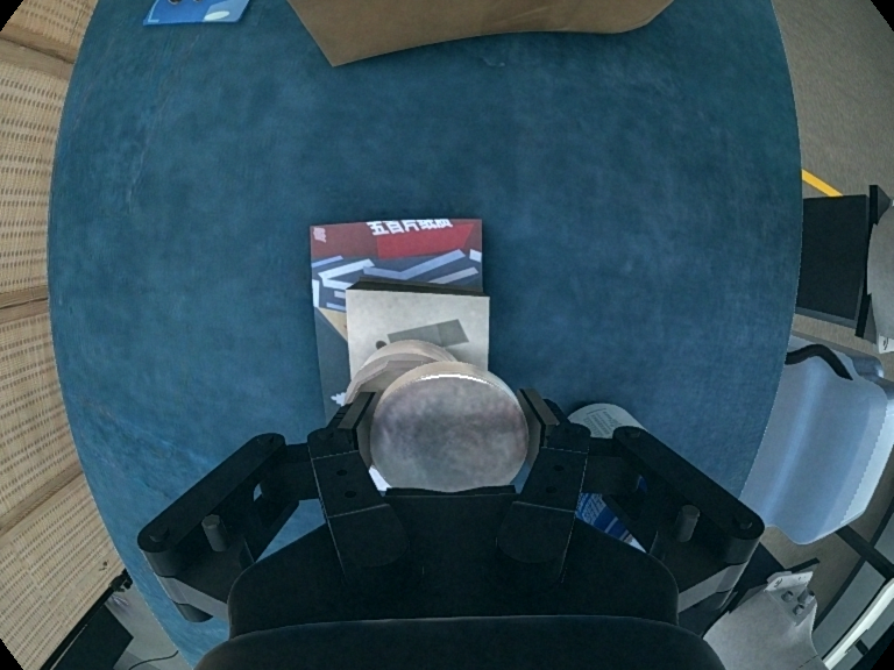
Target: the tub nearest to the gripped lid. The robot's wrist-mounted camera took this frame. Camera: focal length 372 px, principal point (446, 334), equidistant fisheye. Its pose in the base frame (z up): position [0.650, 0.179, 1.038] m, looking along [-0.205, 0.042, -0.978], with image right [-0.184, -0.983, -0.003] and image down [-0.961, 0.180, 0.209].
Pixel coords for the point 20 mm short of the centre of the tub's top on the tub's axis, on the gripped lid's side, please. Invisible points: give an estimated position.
(398, 451)
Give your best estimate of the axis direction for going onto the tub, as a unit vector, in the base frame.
[0.00, 0.00, -1.00]
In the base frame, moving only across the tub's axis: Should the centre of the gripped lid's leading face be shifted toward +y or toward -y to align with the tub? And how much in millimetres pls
+y, 17.2 mm
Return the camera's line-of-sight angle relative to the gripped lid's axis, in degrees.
30 degrees
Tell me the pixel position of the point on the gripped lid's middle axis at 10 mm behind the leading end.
(448, 444)
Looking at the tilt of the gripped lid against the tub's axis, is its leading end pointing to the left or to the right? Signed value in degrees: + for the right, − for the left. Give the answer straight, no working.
-1
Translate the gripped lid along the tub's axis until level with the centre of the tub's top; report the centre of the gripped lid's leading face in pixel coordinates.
(448, 425)
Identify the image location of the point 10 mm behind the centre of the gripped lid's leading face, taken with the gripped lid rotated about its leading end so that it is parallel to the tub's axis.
(448, 443)
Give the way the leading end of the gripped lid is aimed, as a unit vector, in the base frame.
[0.05, 0.00, -1.00]
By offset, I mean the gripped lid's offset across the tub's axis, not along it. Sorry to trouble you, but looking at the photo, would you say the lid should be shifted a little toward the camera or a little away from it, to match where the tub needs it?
away
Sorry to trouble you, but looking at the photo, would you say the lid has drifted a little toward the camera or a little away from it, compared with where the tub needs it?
toward
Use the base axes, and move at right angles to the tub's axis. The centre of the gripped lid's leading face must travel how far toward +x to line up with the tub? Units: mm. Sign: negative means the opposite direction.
+2.4
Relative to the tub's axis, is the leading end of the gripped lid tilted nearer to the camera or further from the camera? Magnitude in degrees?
Nearer, 3 degrees
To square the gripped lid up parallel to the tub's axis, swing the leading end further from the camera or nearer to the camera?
Further
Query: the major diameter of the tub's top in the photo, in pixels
129 px
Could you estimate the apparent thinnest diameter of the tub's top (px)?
112 px
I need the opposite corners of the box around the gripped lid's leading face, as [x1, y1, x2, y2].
[373, 360, 522, 489]
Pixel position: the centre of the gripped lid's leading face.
(448, 431)
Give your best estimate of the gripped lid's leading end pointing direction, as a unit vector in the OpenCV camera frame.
[-0.01, -0.26, 0.97]
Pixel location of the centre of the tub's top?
(404, 427)
